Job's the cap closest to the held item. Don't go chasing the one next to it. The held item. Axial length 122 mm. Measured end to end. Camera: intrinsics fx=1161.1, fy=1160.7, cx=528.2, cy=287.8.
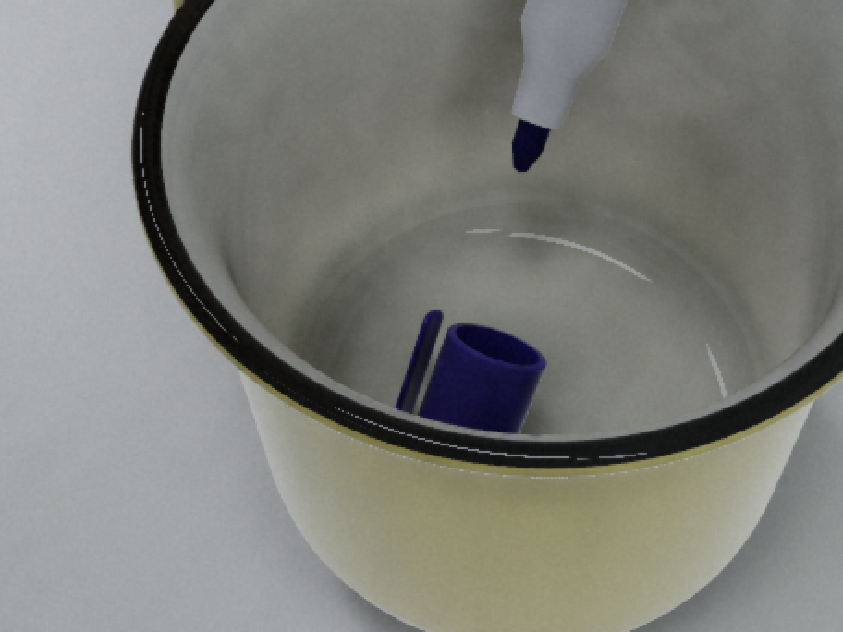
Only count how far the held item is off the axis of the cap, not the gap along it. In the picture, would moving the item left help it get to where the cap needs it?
No
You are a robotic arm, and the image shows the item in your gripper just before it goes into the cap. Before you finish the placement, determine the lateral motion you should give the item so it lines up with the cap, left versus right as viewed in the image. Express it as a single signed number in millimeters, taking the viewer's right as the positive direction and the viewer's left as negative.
+5.6 mm
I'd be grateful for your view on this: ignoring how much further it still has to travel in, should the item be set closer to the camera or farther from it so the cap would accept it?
farther
